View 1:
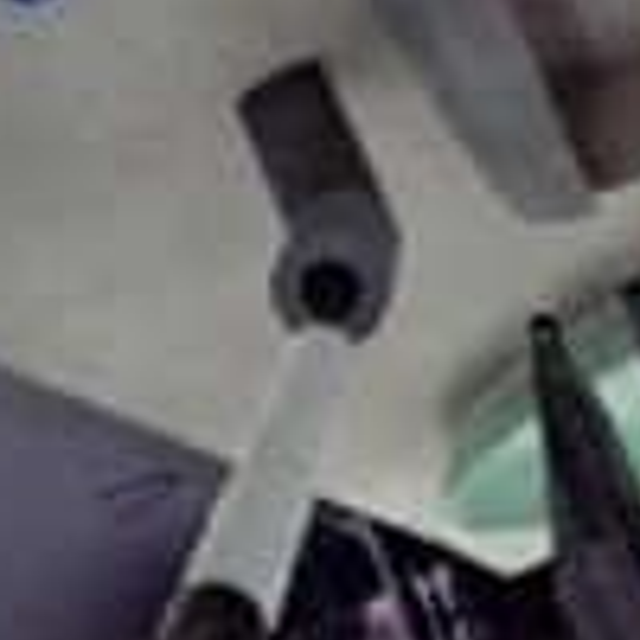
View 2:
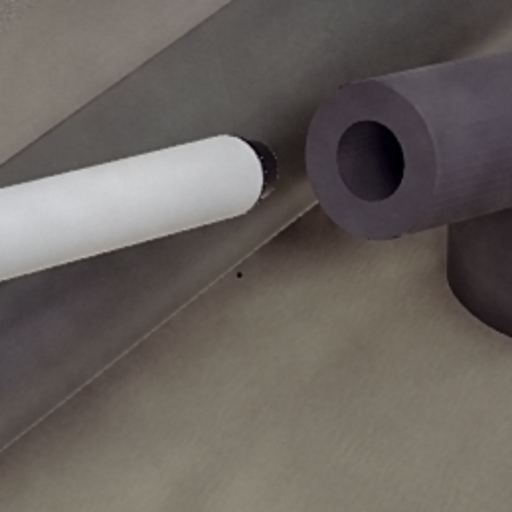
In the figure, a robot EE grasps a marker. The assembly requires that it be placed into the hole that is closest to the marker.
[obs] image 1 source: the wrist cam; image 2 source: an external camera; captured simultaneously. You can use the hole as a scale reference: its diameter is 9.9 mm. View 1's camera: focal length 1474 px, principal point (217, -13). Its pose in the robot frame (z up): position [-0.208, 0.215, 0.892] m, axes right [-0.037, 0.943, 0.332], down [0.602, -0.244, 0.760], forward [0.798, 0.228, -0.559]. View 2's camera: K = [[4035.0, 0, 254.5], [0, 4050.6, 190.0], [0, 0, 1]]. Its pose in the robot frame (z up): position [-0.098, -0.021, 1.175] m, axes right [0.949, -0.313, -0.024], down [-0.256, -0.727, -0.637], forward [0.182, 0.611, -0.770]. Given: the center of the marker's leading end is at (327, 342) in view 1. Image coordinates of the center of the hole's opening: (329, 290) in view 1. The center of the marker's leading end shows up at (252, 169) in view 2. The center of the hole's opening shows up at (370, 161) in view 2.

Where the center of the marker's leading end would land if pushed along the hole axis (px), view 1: (342, 297)
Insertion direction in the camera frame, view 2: [0.59, -0.14, 0.80]
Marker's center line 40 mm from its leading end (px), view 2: (58, 219)
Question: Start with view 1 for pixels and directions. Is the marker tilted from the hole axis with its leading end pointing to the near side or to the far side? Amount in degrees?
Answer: Near side, 4.9 degrees
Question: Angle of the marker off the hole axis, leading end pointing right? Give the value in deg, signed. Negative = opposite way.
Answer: +0.6
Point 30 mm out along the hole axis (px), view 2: (220, 196)
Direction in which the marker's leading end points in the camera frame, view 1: [0.21, -0.14, 0.97]
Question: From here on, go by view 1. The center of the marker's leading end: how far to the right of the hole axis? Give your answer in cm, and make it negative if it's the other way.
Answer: +0.22
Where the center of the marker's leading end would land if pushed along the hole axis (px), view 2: (368, 142)
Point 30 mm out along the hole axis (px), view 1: (307, 348)
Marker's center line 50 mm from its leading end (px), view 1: (261, 515)
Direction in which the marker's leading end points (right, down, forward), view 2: [0.52, -0.14, 0.84]
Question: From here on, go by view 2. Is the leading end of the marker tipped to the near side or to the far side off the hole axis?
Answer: Far side
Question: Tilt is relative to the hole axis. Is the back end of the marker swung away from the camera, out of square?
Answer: No
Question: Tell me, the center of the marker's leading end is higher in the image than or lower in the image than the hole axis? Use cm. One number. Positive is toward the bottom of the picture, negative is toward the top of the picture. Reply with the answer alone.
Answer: -0.22
